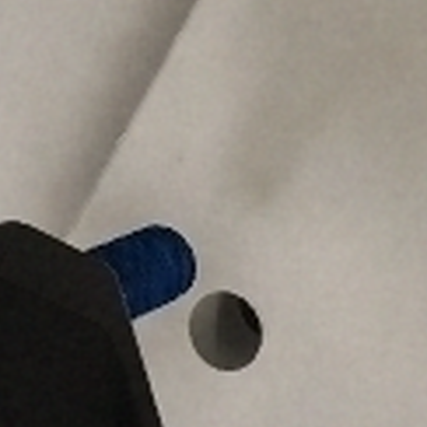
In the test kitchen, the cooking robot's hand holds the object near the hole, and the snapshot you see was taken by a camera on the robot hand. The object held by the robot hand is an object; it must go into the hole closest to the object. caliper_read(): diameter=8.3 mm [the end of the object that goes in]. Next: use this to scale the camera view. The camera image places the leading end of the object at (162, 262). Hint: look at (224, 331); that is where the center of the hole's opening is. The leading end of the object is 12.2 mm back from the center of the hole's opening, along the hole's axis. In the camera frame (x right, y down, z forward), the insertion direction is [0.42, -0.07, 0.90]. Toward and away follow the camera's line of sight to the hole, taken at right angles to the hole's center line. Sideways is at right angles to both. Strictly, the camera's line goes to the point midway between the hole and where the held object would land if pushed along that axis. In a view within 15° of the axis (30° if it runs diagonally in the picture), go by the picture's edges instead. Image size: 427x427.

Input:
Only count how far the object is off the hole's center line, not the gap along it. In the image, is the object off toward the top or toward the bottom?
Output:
Top
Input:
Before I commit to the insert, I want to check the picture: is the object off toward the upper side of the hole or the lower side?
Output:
It's off toward the upper side in the picture.
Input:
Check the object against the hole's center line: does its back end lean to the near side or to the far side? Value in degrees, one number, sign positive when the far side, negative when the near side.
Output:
4
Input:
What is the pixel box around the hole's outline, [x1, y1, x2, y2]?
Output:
[188, 292, 260, 370]
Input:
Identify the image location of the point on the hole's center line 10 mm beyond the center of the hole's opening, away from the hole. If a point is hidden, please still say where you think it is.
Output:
(185, 354)
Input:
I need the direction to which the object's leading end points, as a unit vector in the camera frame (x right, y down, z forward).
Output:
[0.48, -0.10, 0.87]
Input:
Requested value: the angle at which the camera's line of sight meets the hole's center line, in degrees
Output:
29°
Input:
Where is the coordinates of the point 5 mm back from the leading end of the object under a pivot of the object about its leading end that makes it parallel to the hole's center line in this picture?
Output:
(140, 272)
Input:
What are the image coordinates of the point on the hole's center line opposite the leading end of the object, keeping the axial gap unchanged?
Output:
(175, 359)
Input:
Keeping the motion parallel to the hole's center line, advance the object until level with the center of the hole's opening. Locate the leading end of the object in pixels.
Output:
(212, 240)
